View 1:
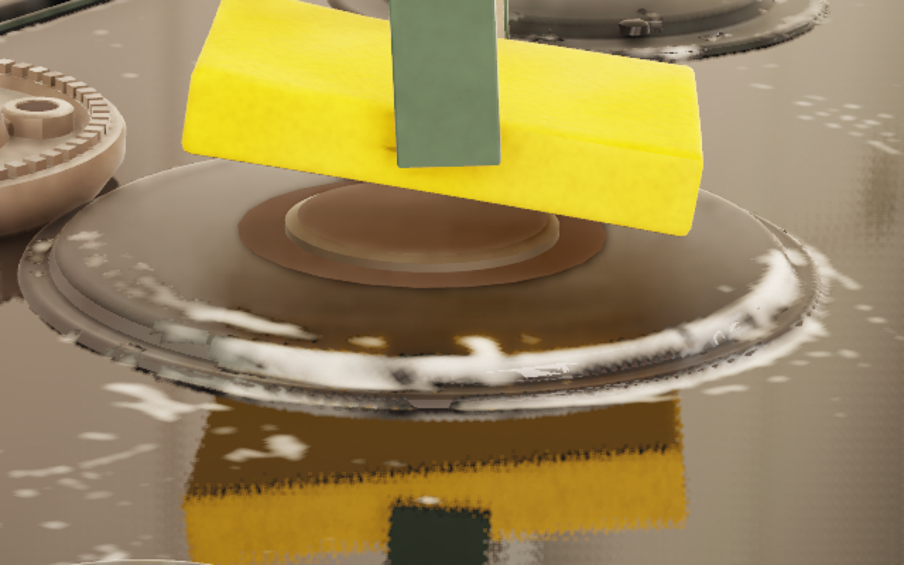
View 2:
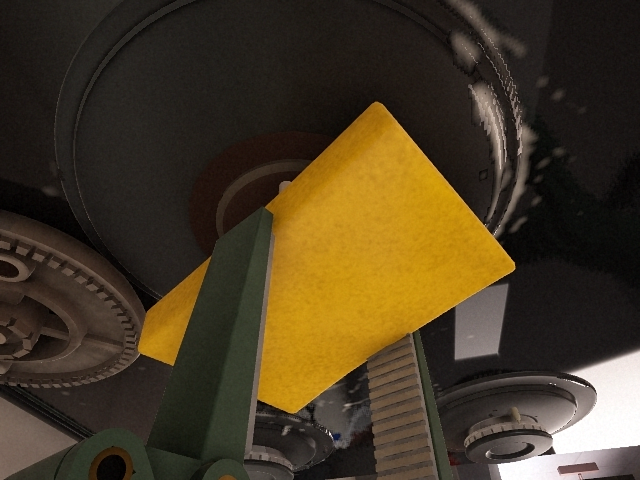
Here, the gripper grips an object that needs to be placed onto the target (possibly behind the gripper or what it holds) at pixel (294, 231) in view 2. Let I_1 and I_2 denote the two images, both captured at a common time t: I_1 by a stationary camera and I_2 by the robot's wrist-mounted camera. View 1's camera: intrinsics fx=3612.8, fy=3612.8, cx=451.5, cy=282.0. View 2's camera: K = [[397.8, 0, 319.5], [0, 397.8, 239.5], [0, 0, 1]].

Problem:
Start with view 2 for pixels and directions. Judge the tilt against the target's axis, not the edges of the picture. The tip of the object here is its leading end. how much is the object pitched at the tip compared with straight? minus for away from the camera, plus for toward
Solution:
-5°

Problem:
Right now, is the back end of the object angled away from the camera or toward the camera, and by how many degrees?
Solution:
Toward the camera, 5 degrees

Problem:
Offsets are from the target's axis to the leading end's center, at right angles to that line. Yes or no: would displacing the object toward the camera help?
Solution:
Yes
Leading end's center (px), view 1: (441, 147)
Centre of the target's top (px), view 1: (422, 215)
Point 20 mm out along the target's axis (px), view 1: (424, 136)
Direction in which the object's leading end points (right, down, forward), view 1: [-0.16, 0.93, 0.32]
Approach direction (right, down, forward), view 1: [-0.02, 0.95, 0.31]
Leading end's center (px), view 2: (321, 273)
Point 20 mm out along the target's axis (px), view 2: (294, 265)
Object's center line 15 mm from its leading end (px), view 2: (327, 300)
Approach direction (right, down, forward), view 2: [-0.04, -0.69, 0.73]
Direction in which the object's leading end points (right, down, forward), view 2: [-0.15, -0.61, 0.78]
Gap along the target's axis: 2.0 cm
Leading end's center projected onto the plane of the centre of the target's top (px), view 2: (319, 238)
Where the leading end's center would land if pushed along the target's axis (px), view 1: (439, 229)

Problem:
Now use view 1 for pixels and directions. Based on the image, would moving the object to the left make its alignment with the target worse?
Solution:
No

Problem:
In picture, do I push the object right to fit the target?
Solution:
No

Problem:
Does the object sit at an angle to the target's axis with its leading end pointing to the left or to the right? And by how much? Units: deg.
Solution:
8° left

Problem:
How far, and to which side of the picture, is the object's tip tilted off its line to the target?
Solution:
8° to the left
